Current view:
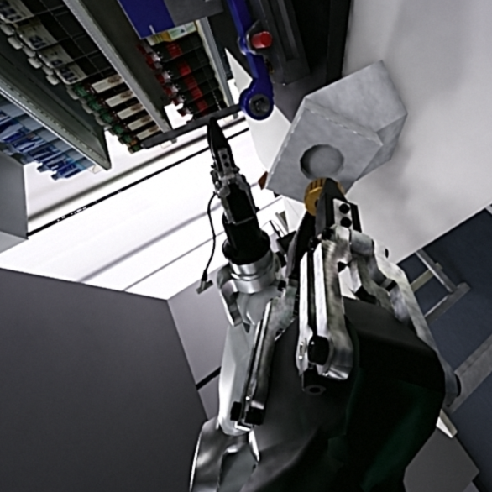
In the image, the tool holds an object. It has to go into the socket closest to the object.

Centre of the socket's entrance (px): [322, 164]
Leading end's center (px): [324, 193]
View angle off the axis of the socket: 32°
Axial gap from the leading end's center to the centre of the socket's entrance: 18.4 mm
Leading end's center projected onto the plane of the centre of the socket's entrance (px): [323, 179]
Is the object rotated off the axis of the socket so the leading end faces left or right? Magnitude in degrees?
Right, 3°
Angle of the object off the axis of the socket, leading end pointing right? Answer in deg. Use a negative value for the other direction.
+3
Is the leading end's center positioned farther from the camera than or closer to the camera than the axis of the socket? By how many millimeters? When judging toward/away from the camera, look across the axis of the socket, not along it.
Farther, 13.9 mm
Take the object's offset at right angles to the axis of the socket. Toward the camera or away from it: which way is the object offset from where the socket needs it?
Away
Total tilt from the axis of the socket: 4°
